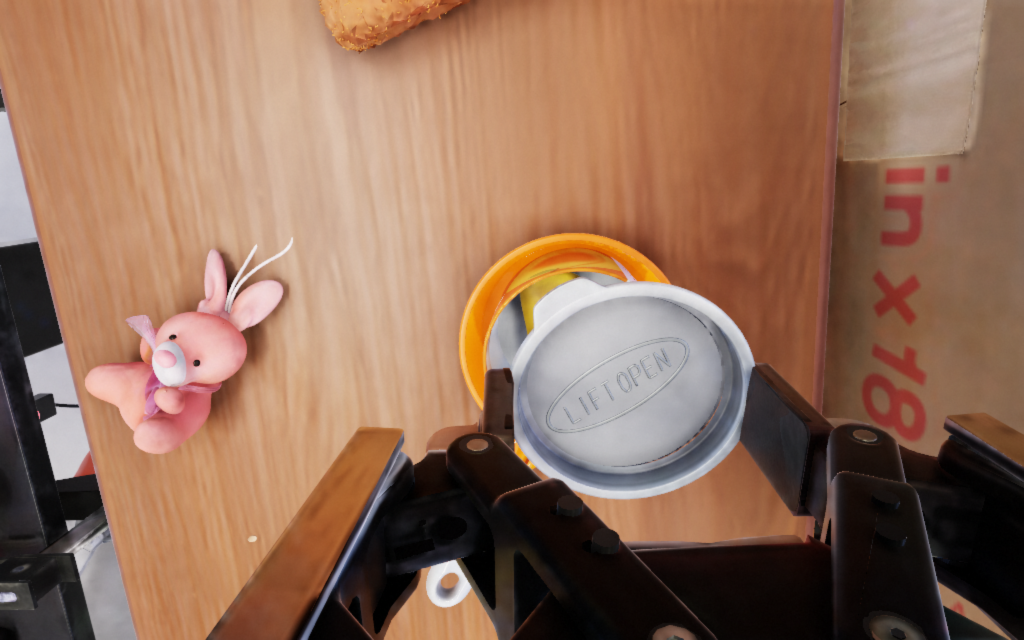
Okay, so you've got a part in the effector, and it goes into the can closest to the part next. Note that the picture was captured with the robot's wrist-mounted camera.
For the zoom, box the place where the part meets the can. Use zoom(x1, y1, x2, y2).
zoom(430, 200, 870, 640)
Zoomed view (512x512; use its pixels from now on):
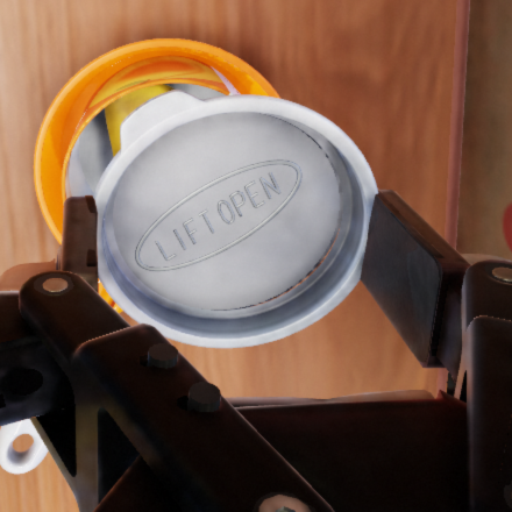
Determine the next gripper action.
Tilt the part's back end 11 degrees toward the viewer, pivoting on its leading end. Shift the part 11.9 mm to the left and 1.3 mm away from the viewer. Then slide it straight in.
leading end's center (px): (226, 214)
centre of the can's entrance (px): (171, 187)
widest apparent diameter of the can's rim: 214 px
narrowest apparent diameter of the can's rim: 201 px
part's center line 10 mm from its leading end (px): (234, 236)
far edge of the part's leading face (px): (249, 312)
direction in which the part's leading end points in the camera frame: [-0.01, -0.40, 0.92]
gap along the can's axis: 34.8 mm
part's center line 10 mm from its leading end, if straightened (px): (231, 229)
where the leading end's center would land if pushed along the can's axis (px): (210, 173)
